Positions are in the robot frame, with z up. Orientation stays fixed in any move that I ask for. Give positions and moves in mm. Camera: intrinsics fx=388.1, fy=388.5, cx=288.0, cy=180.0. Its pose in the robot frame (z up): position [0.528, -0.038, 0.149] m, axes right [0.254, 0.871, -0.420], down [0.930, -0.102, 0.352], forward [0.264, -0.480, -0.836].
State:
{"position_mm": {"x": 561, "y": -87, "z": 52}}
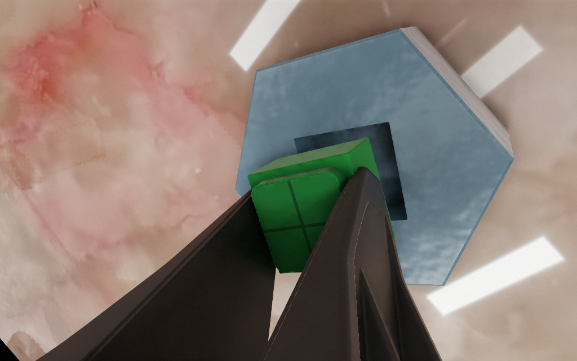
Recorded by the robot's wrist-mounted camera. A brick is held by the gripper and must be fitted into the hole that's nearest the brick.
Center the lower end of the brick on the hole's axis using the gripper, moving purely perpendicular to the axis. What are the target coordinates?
{"x": 559, "y": -84, "z": 52}
